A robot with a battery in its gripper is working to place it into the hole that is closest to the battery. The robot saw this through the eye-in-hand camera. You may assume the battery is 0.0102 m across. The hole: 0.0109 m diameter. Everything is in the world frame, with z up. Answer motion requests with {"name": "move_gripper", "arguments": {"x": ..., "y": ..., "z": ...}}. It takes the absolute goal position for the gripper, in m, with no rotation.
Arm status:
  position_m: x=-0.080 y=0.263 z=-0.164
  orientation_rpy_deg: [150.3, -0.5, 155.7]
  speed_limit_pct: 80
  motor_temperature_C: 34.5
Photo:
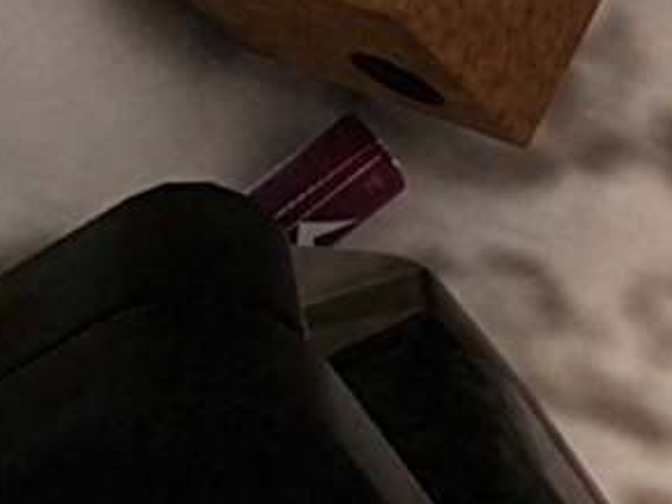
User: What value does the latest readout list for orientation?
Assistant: [150.3, -0.5, 155.7]
